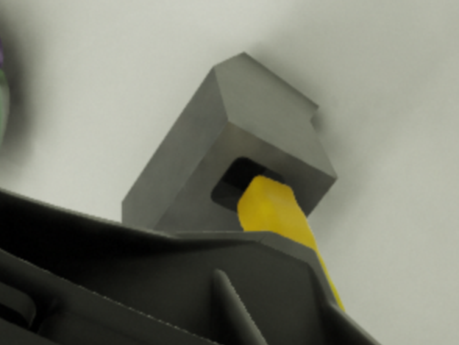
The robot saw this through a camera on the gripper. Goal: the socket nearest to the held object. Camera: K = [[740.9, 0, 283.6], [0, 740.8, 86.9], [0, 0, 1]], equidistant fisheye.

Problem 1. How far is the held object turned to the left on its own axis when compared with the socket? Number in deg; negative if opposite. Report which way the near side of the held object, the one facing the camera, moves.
5

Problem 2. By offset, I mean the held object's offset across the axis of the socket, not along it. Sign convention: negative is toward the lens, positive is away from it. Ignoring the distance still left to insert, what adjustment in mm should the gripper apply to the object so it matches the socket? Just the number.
-1.6

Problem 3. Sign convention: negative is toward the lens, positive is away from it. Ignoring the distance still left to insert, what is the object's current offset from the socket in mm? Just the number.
1.6
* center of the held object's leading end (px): [263, 193]
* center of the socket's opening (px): [247, 188]
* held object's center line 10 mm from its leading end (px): [270, 214]
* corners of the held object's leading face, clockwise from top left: [254, 170], [291, 184], [271, 215], [235, 202]
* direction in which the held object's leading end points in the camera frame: [-0.21, -0.41, 0.89]
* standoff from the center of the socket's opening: 1.8 mm
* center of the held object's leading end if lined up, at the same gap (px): [248, 192]
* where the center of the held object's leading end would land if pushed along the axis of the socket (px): [262, 190]
